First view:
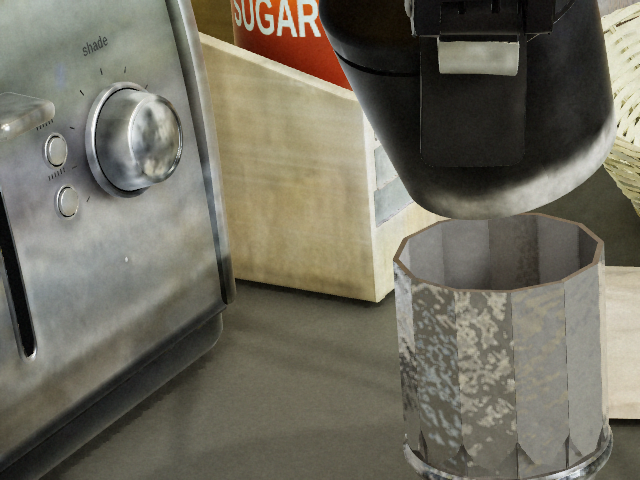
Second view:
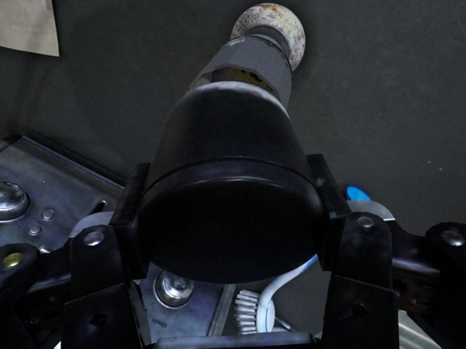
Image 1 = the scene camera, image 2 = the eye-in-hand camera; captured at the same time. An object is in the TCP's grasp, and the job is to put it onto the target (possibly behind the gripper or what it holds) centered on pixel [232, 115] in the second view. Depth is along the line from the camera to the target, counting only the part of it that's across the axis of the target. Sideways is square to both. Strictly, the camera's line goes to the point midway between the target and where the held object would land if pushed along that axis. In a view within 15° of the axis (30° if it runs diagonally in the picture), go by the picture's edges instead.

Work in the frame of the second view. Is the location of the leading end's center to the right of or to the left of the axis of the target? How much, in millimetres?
Right, 1.8 mm
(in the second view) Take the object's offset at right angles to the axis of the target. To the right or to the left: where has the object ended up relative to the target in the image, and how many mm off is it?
To the right, 1.8 mm
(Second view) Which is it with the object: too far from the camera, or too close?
Too close to the camera, 4.9 mm.
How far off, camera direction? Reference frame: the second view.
4.9 mm too close to the camera.
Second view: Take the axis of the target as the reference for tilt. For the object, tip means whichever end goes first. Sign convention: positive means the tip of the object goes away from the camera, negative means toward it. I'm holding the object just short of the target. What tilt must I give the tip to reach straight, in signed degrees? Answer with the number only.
7
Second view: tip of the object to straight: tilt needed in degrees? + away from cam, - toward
+7°
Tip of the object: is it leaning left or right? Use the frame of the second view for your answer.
Left.
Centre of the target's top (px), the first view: x=498, y=250
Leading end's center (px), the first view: x=510, y=153
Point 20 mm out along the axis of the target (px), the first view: x=494, y=170
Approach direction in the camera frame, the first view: [0.07, 0.92, 0.38]
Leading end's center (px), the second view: x=228, y=133
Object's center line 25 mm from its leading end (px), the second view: x=228, y=179
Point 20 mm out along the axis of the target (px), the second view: x=222, y=135
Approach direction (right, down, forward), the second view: [0.21, -0.55, 0.81]
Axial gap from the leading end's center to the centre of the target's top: 25.3 mm
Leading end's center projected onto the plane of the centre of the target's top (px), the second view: x=240, y=109
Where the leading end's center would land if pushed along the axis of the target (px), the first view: x=514, y=255
